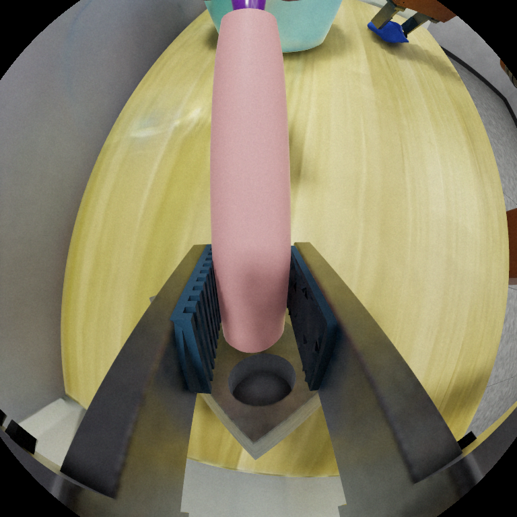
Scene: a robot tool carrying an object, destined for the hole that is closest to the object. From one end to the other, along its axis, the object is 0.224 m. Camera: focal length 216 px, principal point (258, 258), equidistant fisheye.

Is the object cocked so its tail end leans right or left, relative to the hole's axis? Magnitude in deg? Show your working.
Leading end at (254, 334)
50 mm back along its center line: (248, 205)
If it were straight, that would be at (250, 203)
The difference has a component of 1.5 px left
At about 3.6 px/mm, that's 1.5 / 3.6 = 0.4 mm
Its tail end leans asin(0.4 / 50) = 0° that way
Answer: 0 deg
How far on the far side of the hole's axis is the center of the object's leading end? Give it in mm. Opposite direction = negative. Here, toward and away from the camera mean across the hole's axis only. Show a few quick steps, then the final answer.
Leading end at (254, 334), hole at (261, 377)
Gap along the axis ≈ 8.7 mm
Pushed straight in, it lands at (254, 349)
Its miss has a component of 28.8 px away from the camera
Scale that way ≈ 1.95 px/mm
Offset = 28.8 / 1.95 = 14.8 mm
Answer: +14.8
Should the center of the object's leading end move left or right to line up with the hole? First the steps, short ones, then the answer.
Leading end at (254, 334), hole at (261, 377)
Gap along the axis ≈ 8.7 mm
Pushed straight in, it lands at (254, 349)
Its miss has a component of 6.8 px left
Scale that way ≈ 2.56 px/mm
Offset = 6.8 / 2.56 = 2.7 mm
Answer: right
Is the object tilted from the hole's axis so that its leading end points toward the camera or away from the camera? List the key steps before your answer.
If it were straight, the object would be seen about 45° from end-on
It's seen about 42° from end-on
Its tail end leans 45 - 42 = 3° toward the camera, so its leading end points away from the camera
Answer: away
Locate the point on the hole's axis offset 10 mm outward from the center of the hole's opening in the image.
(262, 361)
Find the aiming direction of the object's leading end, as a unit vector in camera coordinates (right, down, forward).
[0.02, 0.88, 0.47]
